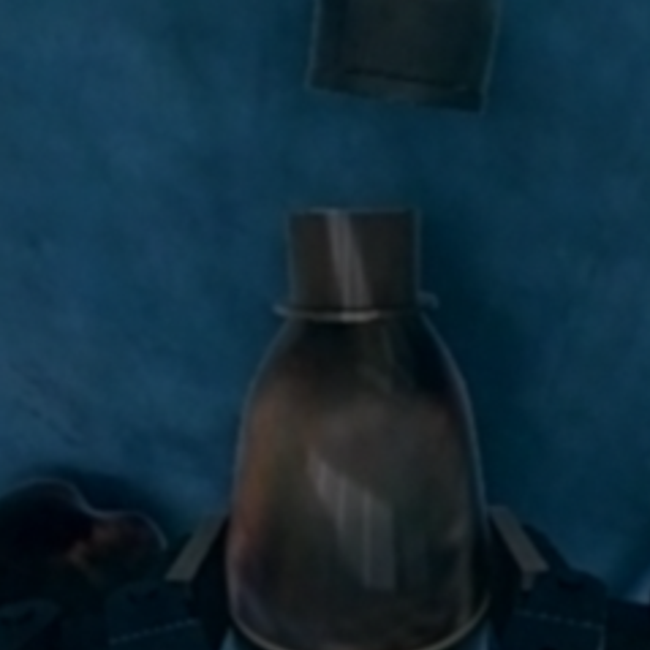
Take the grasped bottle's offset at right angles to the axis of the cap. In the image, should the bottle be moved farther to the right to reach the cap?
Yes
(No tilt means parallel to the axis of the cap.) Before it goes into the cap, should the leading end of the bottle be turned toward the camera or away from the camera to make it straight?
toward
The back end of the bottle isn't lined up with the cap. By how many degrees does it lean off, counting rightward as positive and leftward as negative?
+9°
